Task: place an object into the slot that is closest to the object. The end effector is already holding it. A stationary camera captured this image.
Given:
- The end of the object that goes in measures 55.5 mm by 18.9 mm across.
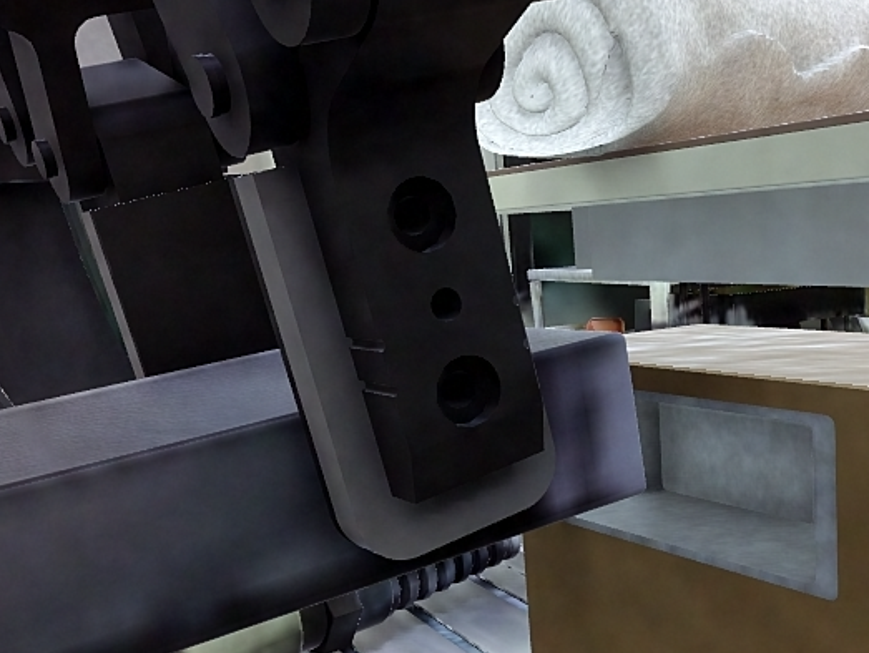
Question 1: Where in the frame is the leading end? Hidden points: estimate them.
(510, 396)
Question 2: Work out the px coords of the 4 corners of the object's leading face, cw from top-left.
(400, 320), (627, 330), (652, 493), (423, 444)
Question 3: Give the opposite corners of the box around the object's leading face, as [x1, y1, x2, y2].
[400, 320, 652, 493]
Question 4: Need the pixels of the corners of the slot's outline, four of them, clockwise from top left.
(552, 387), (812, 423), (817, 586), (561, 513)
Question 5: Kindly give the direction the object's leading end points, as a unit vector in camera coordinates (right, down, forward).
[0.79, -0.25, 0.57]
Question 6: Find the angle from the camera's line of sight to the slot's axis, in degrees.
52°
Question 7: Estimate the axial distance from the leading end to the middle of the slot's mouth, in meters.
0.0248 m
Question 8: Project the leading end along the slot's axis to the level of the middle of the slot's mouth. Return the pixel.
(659, 372)
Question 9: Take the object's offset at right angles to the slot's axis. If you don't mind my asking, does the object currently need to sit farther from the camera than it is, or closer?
farther
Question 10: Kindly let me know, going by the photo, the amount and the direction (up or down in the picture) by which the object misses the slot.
Up, 14.6 mm
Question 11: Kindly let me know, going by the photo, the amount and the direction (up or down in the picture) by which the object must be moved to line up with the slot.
Down, 14.6 mm
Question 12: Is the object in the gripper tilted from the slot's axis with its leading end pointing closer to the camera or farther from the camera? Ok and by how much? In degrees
Closer, 1°
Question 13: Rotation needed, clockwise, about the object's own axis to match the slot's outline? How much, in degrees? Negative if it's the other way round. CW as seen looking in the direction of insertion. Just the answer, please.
1
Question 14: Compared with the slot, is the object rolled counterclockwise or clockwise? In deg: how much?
Counterclockwise, 1°
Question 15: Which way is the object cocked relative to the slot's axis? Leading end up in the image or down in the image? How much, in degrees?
Up, 6°
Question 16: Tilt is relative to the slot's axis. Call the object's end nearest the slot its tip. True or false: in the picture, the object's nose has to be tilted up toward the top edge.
False
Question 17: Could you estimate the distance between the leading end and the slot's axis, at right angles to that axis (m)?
0.0148 m
